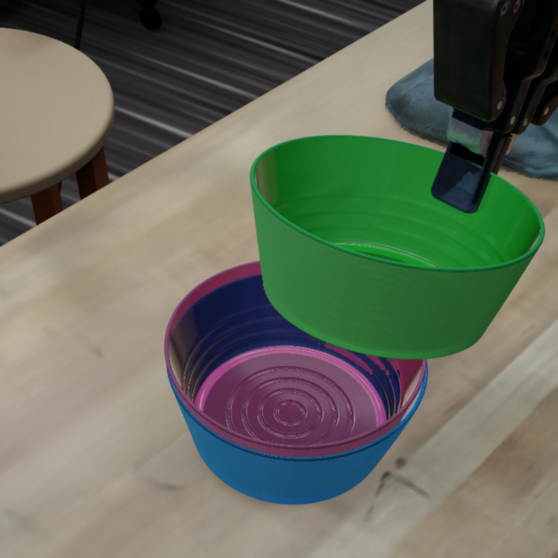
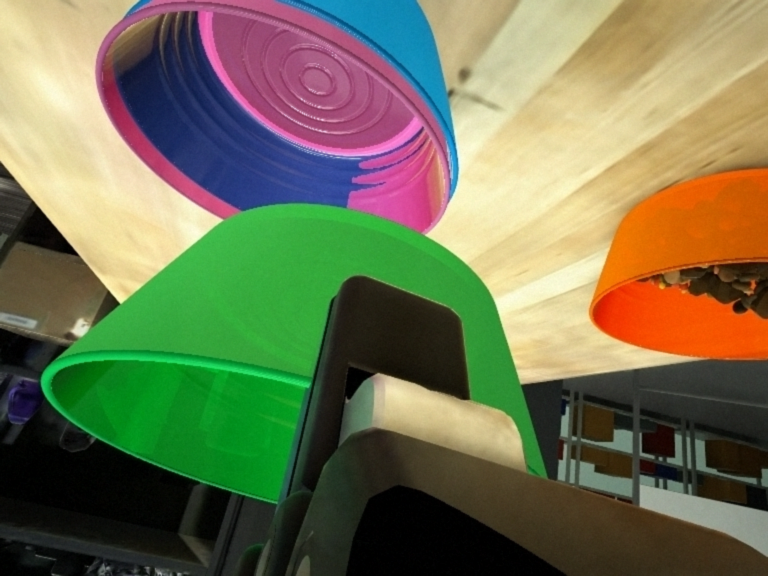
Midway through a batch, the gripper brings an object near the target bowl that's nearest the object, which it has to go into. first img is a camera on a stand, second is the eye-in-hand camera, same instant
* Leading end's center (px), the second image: (346, 312)
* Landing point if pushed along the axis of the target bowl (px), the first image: (363, 374)

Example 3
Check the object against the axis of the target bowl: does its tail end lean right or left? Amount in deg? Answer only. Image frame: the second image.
Left, 3 deg

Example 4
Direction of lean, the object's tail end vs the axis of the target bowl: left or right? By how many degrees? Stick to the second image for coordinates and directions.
Left, 3 deg
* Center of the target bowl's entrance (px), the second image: (282, 172)
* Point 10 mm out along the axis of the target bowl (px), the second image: (273, 195)
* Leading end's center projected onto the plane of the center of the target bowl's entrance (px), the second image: (376, 196)
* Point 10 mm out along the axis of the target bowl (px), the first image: (296, 329)
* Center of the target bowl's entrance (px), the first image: (295, 345)
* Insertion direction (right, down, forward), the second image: [0.21, -0.91, 0.37]
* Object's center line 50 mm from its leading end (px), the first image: (399, 194)
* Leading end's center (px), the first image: (373, 301)
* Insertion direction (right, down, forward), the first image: [-0.05, 0.74, 0.67]

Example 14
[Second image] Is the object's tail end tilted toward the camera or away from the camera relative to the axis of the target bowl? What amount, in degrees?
Toward, 14 deg

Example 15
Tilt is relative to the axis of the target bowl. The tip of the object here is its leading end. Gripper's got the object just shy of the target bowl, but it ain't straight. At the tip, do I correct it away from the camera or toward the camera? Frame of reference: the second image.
Toward
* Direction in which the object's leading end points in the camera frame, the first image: [-0.17, 0.86, 0.48]

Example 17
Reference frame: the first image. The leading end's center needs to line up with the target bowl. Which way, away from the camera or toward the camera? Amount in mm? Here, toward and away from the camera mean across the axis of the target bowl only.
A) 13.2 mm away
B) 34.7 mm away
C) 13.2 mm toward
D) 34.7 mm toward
A

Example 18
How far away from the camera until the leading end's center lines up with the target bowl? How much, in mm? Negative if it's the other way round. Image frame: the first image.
13.2
